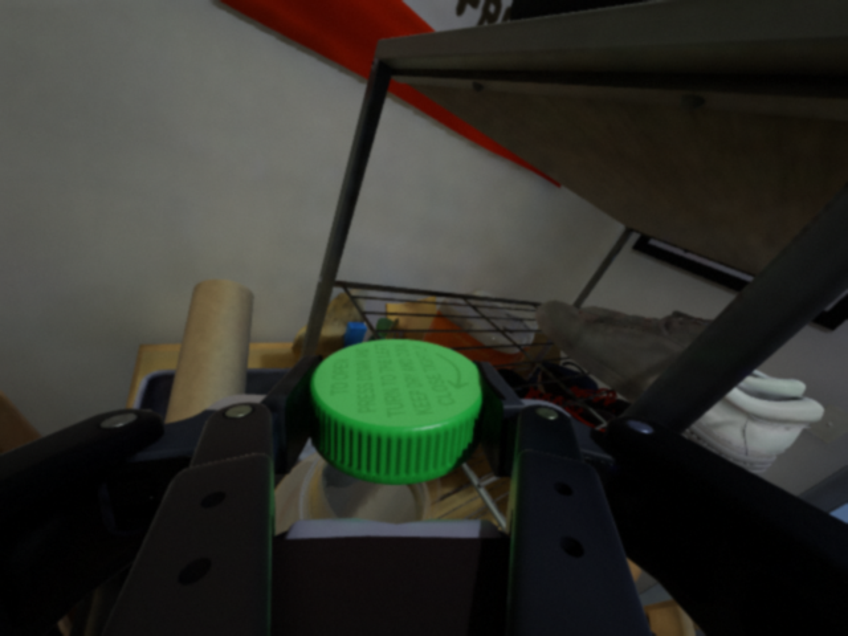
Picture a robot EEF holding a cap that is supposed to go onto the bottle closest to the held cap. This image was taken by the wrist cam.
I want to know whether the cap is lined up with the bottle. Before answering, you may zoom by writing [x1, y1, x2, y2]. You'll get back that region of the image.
[240, 220, 600, 580]
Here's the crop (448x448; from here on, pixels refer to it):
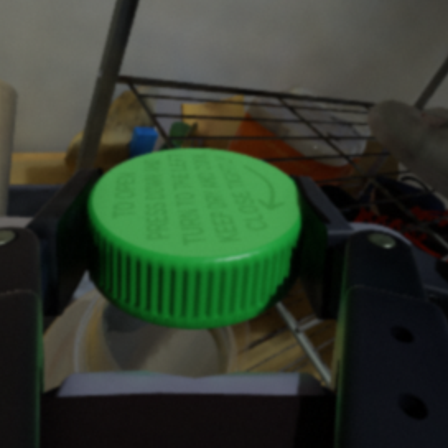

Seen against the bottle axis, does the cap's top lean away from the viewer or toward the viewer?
away

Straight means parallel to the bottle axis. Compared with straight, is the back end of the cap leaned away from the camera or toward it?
Away from the camera

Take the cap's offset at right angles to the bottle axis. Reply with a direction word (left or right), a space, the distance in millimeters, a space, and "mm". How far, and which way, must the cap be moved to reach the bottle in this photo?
right 5 mm

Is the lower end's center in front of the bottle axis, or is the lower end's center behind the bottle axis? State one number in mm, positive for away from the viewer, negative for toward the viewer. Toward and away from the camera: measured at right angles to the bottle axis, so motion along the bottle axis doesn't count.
1

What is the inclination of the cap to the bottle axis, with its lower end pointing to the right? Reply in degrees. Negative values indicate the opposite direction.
20

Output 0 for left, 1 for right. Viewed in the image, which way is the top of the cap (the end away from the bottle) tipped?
0
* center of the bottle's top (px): (178,312)
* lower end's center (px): (197,240)
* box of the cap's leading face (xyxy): [87, 188, 301, 330]
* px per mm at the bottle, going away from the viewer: 2.9
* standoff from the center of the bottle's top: 29 mm
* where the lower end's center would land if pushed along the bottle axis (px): (166,302)
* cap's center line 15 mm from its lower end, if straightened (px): (216,202)
